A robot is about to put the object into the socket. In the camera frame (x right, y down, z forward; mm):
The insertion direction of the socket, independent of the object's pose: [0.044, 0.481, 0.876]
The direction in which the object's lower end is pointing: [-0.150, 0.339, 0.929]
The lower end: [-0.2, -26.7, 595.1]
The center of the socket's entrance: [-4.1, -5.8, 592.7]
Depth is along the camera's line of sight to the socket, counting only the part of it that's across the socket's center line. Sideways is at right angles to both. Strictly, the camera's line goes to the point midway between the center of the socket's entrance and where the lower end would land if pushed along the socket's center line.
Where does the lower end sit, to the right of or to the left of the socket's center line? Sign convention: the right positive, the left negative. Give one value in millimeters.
+6
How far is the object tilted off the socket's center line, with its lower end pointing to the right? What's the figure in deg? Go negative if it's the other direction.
-10
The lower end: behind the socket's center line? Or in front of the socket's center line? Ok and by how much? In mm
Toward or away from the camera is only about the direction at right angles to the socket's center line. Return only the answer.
behind, 19 mm
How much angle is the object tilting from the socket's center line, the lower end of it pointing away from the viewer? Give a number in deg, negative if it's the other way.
+10
